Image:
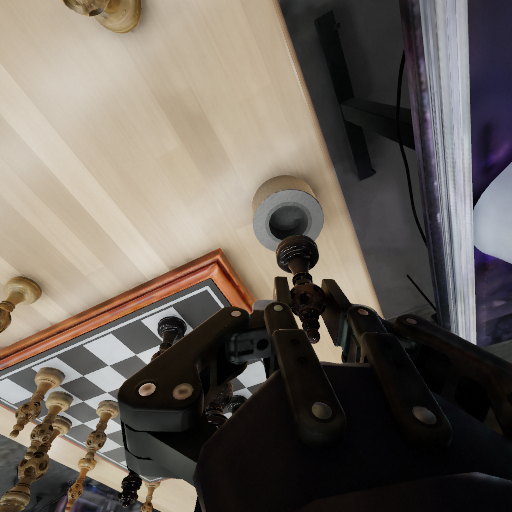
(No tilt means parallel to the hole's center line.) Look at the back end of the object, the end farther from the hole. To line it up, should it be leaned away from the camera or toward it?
Toward it
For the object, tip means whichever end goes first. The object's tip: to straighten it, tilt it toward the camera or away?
Away, by 9°.
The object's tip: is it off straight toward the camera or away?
Toward, by 9°.
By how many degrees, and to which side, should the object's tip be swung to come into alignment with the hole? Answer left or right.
3 degrees, left
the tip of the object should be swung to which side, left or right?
left
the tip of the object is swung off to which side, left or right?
right
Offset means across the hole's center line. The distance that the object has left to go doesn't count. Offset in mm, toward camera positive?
-2.1 mm
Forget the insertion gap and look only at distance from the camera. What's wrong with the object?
Too far from the camera.
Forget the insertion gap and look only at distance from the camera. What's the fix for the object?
Move it toward the camera.
